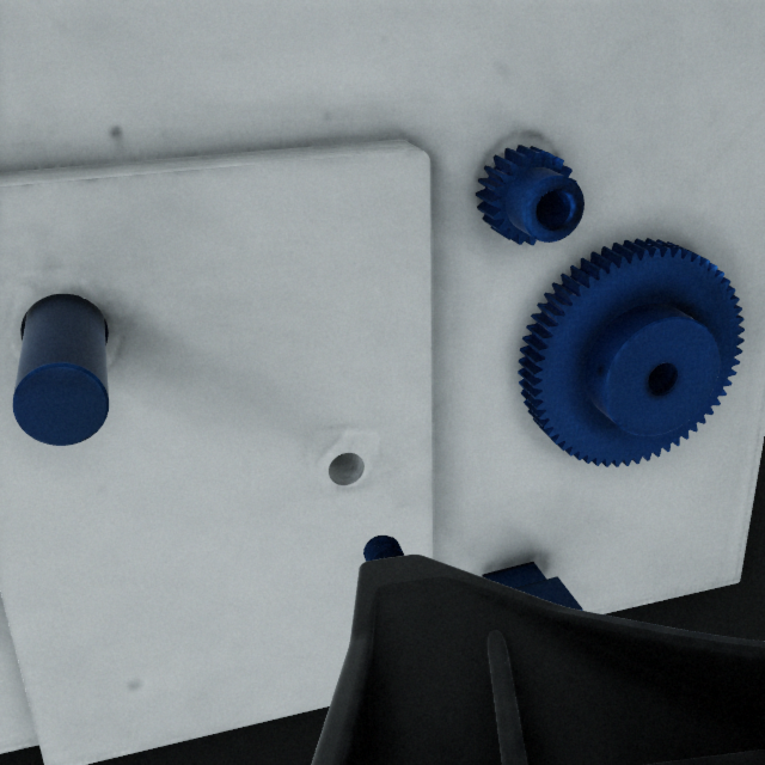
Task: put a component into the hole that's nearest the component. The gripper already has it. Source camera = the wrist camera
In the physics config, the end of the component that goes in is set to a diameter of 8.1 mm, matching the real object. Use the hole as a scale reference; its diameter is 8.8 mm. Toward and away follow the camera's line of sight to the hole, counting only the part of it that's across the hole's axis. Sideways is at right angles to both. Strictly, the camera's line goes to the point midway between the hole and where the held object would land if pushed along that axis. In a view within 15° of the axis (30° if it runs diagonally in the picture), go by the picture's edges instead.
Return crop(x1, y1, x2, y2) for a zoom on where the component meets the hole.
crop(260, 440, 430, 610)
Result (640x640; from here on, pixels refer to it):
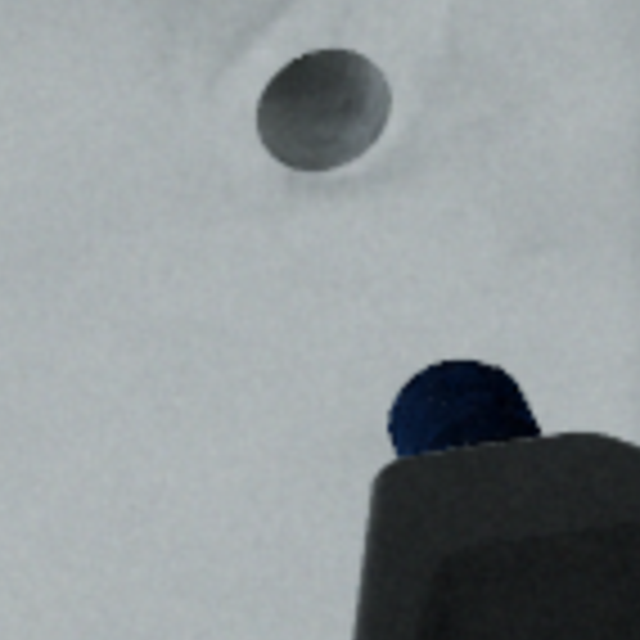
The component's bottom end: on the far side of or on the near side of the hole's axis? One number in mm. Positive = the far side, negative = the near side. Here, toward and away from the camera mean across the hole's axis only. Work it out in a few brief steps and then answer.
Leading end at (457, 418), hole at (324, 111)
Gap along the axis ≈ 31.2 mm
Pushed straight in, it lands at (321, 152)
Its miss has a component of 34.9 px to the far side
Scale that way ≈ 12.86 px/mm
Offset = 34.9 / 12.86 = 2.7 mm
So: 2.7
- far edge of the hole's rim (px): (350, 162)
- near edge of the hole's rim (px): (297, 59)
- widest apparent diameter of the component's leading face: 142 px
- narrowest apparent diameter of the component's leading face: 123 px
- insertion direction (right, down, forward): [-0.29, -0.40, 0.87]
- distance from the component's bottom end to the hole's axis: 3.0 mm
